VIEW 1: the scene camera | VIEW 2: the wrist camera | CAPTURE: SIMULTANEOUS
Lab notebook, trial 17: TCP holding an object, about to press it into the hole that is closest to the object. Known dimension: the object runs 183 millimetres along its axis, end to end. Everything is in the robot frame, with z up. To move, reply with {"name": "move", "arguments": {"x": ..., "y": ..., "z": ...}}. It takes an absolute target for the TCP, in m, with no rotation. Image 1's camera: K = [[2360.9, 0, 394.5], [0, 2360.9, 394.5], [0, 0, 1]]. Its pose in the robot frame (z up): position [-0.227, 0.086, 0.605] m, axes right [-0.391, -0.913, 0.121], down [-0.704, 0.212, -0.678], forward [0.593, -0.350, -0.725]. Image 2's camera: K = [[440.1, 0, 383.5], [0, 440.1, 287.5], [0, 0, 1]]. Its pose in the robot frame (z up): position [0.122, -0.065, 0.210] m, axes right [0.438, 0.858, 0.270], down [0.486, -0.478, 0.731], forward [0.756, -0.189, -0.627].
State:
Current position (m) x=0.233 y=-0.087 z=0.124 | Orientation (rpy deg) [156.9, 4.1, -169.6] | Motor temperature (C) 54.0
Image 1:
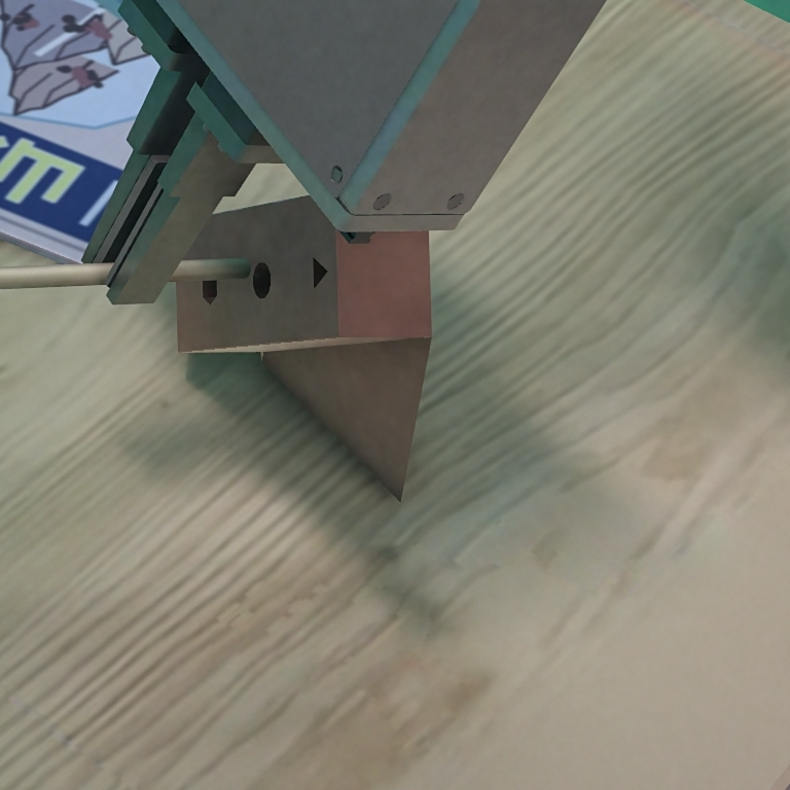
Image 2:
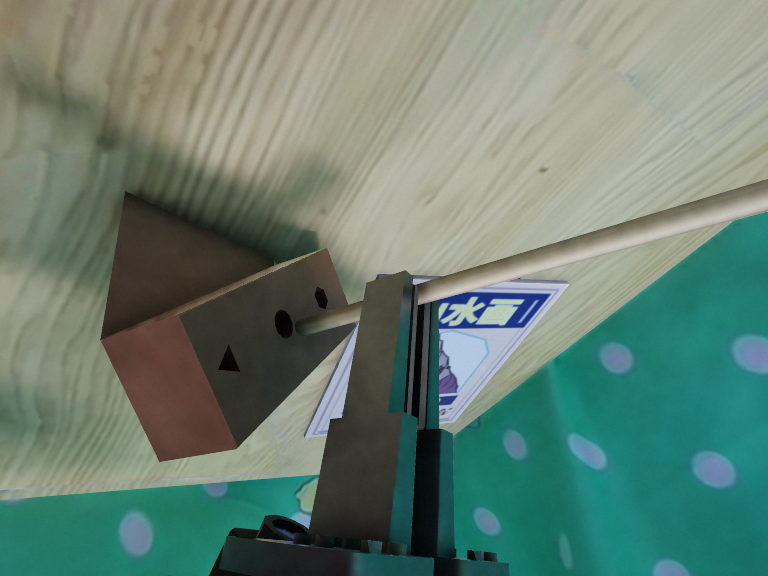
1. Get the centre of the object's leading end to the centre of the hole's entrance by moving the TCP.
{"name": "move", "arguments": {"x": 0.228, "y": -0.090, "z": 0.123}}
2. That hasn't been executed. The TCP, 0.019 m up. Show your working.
Now at x=0.233 y=-0.087 z=0.124
Move by x=0.000 y=0.000 z=0.019
x: 0.233 + 0.000 = 0.233
y: -0.087 + 0.000 = -0.087
z: 0.124 + 0.019 = 0.143
=> {"name": "move", "arguments": {"x": 0.233, "y": -0.087, "z": 0.143}}
